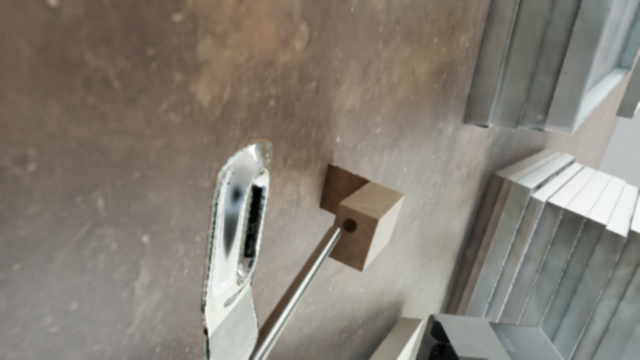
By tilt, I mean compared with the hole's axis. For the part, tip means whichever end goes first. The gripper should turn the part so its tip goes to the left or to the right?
So the tip goes to the right.
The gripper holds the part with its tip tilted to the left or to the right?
The tip is tilted to the left.
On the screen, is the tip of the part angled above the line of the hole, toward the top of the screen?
Yes
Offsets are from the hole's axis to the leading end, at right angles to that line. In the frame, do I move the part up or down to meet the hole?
down
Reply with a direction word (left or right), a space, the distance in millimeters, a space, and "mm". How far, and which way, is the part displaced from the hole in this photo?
left 2.3 mm
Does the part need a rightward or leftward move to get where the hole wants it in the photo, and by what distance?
Rightward, 2.3 mm
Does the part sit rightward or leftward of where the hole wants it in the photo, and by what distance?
Leftward, 2.3 mm
